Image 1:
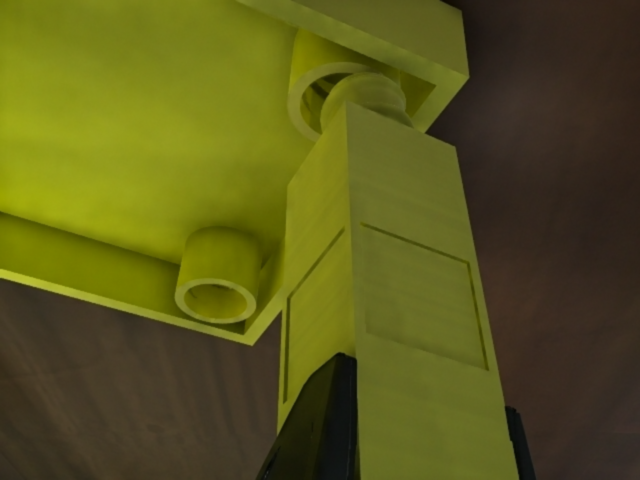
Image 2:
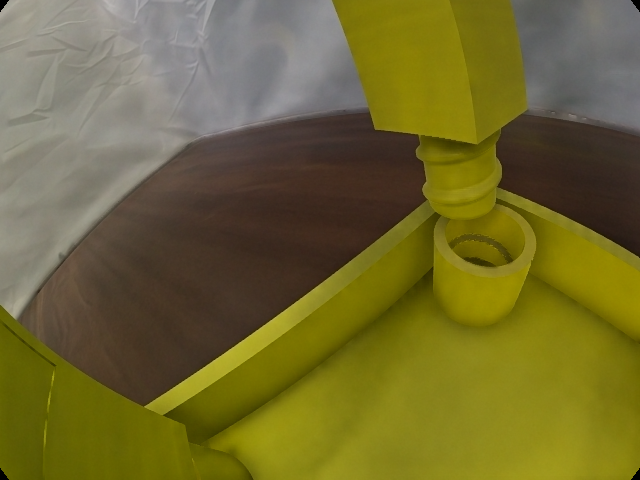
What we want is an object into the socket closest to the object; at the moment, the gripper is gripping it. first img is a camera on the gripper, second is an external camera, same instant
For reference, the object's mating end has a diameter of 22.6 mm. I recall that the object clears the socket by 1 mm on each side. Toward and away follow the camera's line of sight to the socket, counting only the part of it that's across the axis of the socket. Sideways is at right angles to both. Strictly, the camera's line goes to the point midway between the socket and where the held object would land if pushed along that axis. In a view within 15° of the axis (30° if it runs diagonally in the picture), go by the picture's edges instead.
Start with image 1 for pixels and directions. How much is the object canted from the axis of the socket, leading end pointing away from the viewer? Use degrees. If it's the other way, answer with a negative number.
4

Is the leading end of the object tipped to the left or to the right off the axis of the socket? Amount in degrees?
3° left

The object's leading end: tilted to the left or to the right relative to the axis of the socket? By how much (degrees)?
3° left

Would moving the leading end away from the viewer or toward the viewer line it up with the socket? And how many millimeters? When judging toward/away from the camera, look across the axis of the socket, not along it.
8.1 mm away

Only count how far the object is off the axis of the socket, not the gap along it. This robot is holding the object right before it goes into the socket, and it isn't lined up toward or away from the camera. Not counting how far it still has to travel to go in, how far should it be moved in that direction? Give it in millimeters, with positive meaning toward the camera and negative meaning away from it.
-8.1 mm

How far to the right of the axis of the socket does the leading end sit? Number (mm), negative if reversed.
5.9

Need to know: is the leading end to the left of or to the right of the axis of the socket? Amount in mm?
5.9 mm right
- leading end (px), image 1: x=365, y=102
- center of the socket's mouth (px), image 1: x=343, y=107
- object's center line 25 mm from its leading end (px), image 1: x=369, y=165
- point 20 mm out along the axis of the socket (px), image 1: x=341, y=158
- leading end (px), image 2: x=462, y=200
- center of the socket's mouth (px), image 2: x=485, y=234
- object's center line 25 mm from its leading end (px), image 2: x=454, y=117
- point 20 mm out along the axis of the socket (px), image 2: x=492, y=174
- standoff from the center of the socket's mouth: 7.0 mm
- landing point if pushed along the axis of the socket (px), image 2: x=461, y=218
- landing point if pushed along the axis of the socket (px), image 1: x=365, y=85
